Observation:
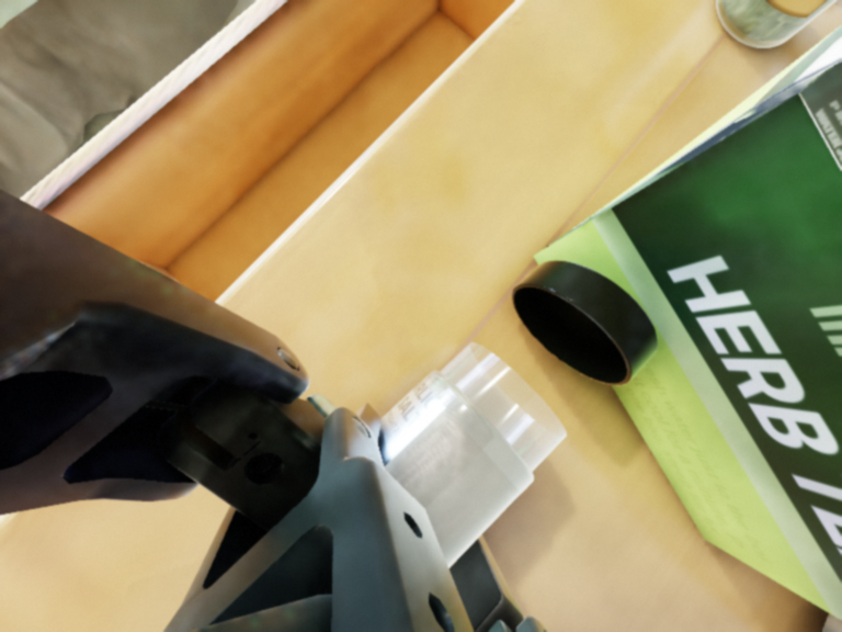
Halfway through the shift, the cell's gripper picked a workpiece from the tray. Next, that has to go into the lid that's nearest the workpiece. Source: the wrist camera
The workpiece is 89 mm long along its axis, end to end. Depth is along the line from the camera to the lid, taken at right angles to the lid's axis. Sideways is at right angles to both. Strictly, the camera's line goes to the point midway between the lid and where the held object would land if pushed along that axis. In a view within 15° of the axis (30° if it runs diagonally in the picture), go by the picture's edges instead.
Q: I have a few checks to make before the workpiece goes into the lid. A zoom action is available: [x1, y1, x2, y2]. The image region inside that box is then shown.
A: [340, 170, 760, 590]
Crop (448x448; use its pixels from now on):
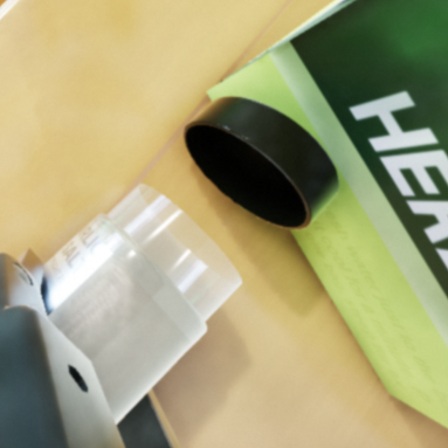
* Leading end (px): (185, 232)
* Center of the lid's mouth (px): (238, 176)
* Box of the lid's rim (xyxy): [186, 124, 306, 227]
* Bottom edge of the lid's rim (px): (298, 226)
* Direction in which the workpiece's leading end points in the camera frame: [0.74, -0.66, 0.12]
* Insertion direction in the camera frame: [0.74, -0.67, 0.12]
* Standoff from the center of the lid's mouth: 2.5 cm
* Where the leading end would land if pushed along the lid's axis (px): (240, 176)
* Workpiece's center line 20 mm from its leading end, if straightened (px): (137, 279)
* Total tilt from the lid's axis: 1 deg
